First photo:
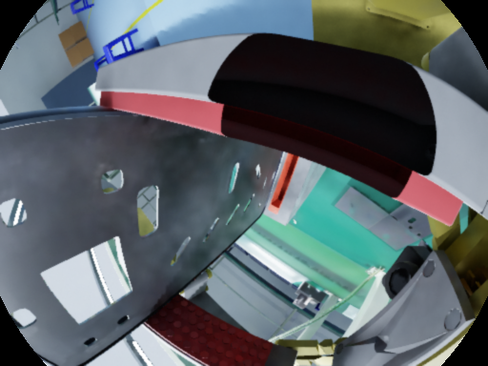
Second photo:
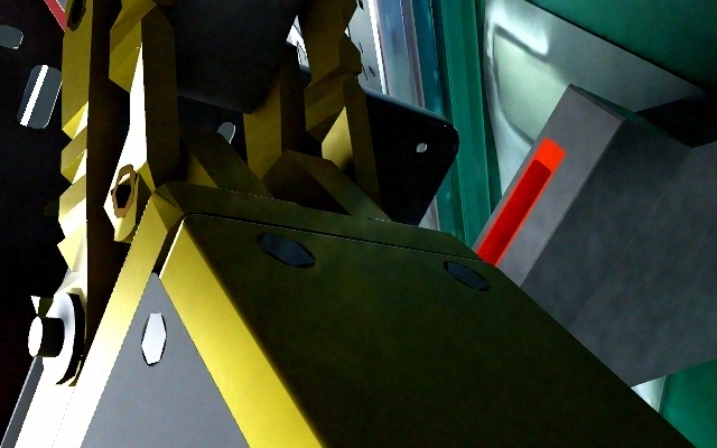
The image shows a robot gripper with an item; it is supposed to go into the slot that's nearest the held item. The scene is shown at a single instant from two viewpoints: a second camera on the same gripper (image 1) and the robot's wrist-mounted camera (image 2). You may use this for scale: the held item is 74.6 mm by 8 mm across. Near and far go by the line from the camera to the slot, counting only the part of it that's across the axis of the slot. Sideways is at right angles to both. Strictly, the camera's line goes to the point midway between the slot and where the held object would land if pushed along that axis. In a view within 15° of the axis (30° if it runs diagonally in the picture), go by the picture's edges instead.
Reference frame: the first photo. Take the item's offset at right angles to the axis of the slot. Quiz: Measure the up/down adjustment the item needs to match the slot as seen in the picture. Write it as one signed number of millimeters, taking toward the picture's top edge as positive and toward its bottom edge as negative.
-5 mm

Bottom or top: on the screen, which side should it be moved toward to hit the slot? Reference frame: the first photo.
bottom

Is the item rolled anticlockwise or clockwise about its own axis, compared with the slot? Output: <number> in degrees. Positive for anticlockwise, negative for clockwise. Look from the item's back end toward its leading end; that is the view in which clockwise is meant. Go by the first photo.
2

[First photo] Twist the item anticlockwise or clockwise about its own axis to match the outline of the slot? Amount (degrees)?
clockwise, 2 degrees

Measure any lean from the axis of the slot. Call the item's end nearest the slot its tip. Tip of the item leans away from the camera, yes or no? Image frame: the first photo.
Yes

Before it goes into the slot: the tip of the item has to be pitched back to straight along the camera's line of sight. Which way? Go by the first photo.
Toward the lens
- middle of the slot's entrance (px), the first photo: (287, 171)
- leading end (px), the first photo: (272, 172)
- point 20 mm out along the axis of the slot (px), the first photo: (280, 175)
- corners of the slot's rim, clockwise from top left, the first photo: (296, 130), (306, 134), (278, 208), (270, 204)
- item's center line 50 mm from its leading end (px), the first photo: (242, 189)
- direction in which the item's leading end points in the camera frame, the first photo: [0.45, -0.23, 0.86]
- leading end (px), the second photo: (406, 232)
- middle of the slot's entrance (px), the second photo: (482, 264)
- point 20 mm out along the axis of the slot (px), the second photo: (435, 252)
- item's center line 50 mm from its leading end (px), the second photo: (265, 199)
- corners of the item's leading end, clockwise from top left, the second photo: (450, 131), (464, 142), (365, 326), (354, 311)
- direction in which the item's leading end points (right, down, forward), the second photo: [0.79, 0.18, 0.58]
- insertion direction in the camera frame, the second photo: [0.83, 0.22, 0.52]
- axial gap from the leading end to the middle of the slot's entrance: 31 mm
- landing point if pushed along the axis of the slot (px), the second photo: (480, 251)
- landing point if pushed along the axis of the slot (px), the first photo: (284, 167)

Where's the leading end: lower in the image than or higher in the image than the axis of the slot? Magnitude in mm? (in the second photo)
higher, 4 mm

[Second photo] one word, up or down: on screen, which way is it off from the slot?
up
